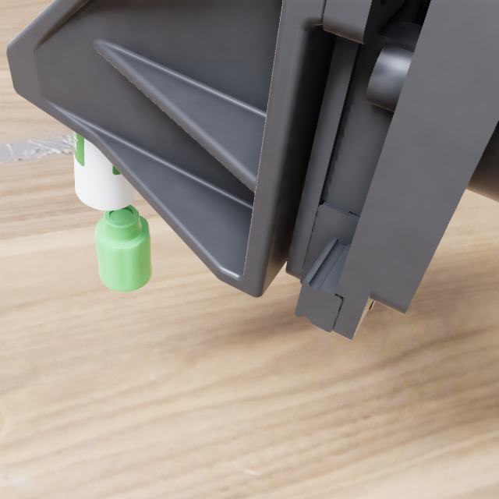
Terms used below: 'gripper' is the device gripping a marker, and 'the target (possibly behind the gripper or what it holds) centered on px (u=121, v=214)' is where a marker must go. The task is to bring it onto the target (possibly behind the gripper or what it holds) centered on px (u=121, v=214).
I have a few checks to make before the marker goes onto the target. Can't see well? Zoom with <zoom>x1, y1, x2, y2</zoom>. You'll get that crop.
<zoom>60, 140, 190, 270</zoom>
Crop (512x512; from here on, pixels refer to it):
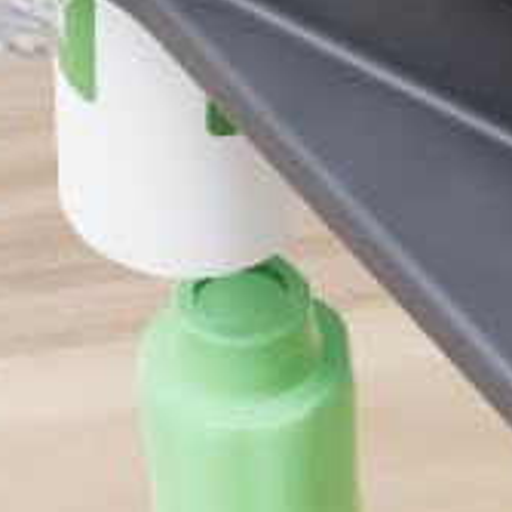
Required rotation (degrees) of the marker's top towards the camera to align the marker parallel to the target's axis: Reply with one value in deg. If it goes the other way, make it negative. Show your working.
If it were straight, the marker would be seen about 47° from end-on
It's seen about 44° from end-on
Its top leans 47 - 44 = 3° closer to the camera, so its bottom points farther from the camera
=> -3
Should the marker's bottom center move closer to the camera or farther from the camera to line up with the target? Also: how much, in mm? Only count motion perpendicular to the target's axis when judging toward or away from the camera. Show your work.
Bottom at (186, 192), target at (240, 291)
Gap along the axis ≈ 13.7 mm
Pushed straight on, it lands at (200, 327)
Its miss has a component of 32.5 px closer to the camera
Scale that way ≈ 9.54 px/mm
Offset = 32.5 / 9.54 = 3.4 mm
=> farther, 3.4 mm
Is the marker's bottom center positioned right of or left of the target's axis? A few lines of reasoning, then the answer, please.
Bottom at (186, 192), target at (240, 291)
Gap along the axis ≈ 13.7 mm
Pushed straight on, it lands at (200, 327)
Its miss has a component of 43.8 px left
Scale that way ≈ 13.55 px/mm
Offset = 43.8 / 13.55 = 3.2 mm
=> left
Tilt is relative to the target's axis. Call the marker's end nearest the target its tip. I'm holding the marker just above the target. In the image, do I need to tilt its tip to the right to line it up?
Yes
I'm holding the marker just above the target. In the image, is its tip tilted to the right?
No
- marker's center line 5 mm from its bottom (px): (187, 141)
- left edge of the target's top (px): (168, 297)
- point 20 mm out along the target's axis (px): (223, 89)
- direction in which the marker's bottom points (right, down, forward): [-0.20, 0.62, 0.76]
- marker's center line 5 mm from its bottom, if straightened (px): (180, 138)
